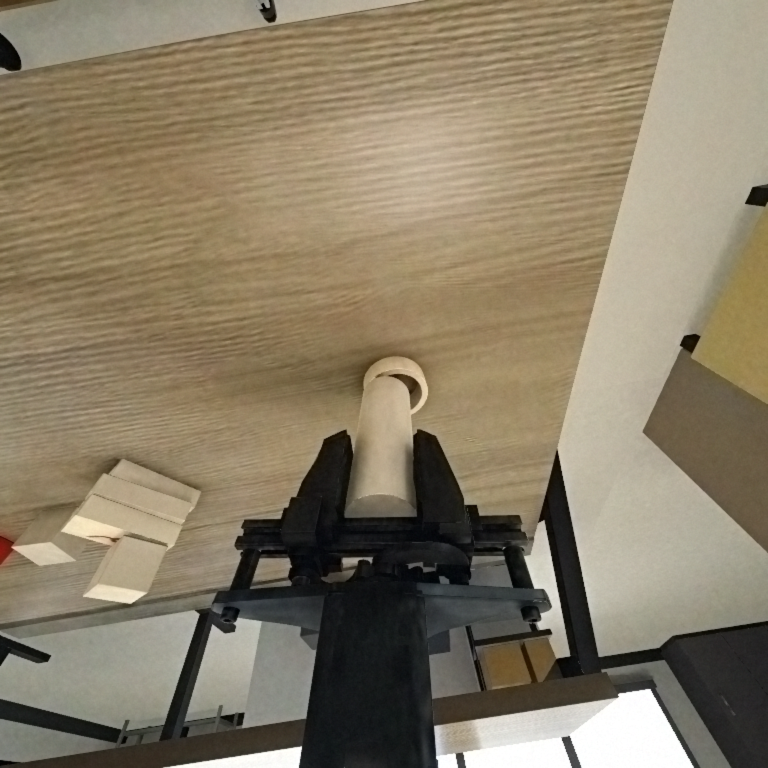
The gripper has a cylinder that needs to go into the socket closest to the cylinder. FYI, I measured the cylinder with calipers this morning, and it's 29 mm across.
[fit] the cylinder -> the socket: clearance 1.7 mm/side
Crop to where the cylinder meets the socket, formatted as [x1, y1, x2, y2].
[260, 290, 500, 530]
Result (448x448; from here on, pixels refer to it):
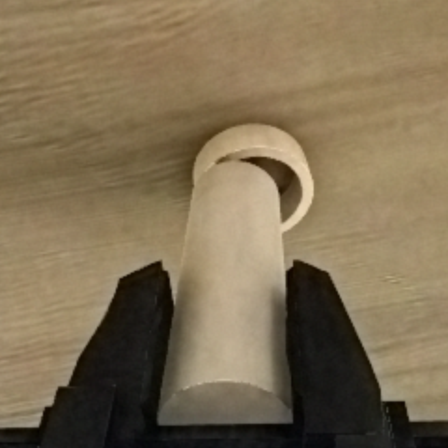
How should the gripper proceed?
Swing the cylinder's back end 5.5° right and 7.5° away from the camera, pivoting on its leading end. Shift the cylinder 6.5 mm right and 2.9 mm away from the camera. Then push it straight in.
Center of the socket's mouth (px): (254, 196)
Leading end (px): (235, 198)
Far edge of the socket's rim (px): (260, 232)
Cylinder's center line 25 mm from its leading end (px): (233, 242)
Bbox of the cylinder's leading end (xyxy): [192, 160, 279, 234]
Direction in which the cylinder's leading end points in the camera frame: [0.03, -0.49, 0.87]
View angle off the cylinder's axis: 31.7°
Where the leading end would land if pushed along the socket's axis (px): (234, 193)
